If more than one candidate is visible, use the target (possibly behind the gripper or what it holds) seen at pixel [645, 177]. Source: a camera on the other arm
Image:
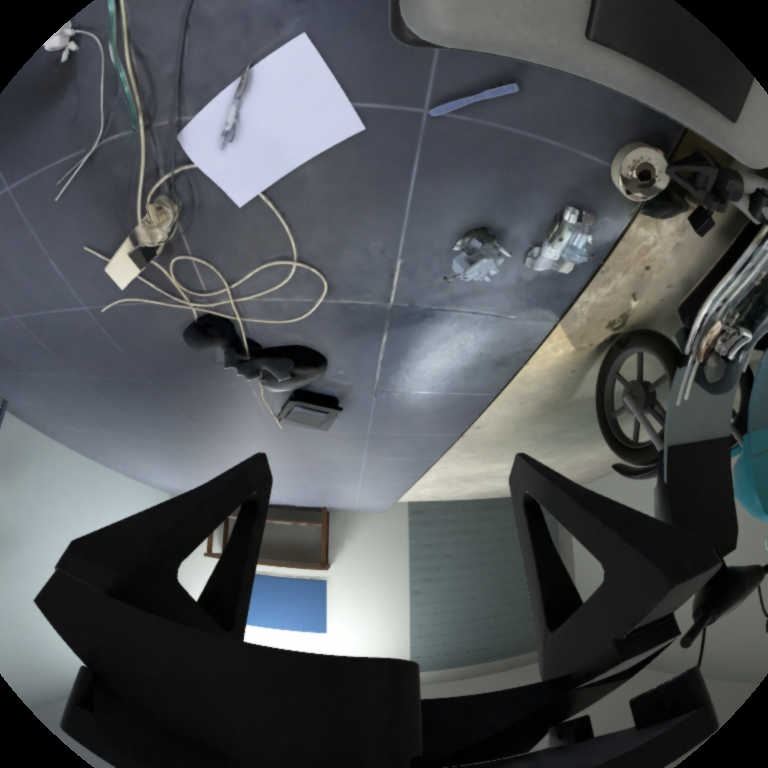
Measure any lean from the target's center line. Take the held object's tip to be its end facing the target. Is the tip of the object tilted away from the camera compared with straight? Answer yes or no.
yes

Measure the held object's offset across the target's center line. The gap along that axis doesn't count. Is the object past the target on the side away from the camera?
No

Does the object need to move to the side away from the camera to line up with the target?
Yes

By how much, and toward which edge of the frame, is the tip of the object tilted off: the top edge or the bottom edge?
7° toward the top edge

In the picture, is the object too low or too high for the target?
It's too high in the picture.
